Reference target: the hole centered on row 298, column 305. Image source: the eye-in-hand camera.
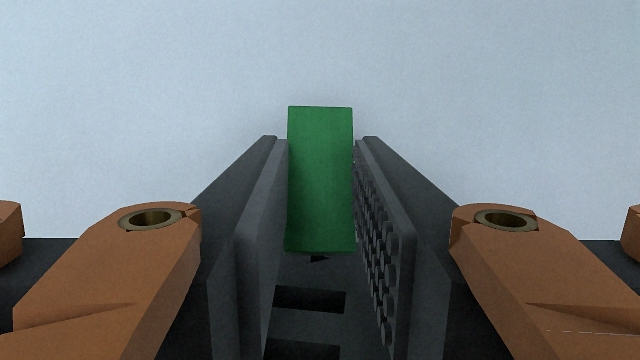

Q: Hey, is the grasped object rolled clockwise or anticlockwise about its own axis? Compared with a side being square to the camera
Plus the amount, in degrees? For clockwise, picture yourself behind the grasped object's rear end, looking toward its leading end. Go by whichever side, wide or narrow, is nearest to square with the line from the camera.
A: 3° anticlockwise
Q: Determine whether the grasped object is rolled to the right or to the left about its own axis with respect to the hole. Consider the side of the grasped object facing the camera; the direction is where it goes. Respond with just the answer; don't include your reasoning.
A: Right
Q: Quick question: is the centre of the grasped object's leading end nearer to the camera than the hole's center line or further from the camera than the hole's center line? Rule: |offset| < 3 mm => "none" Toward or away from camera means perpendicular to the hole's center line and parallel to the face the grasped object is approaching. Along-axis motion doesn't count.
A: Further
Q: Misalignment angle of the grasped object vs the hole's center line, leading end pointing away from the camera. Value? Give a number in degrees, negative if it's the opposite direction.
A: -42
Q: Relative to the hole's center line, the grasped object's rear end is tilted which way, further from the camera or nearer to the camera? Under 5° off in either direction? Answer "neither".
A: Further
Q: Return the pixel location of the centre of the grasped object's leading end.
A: x=319, y=254
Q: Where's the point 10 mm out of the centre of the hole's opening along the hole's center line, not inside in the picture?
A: x=305, y=265
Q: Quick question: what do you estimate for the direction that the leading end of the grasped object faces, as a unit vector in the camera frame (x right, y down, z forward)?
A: [0.00, 0.95, -0.30]
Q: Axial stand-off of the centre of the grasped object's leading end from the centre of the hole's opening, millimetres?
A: 5 mm
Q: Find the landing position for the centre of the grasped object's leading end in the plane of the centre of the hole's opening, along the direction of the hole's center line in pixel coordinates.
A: x=319, y=270
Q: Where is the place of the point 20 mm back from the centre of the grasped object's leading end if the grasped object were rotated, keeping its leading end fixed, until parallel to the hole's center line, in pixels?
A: x=320, y=186
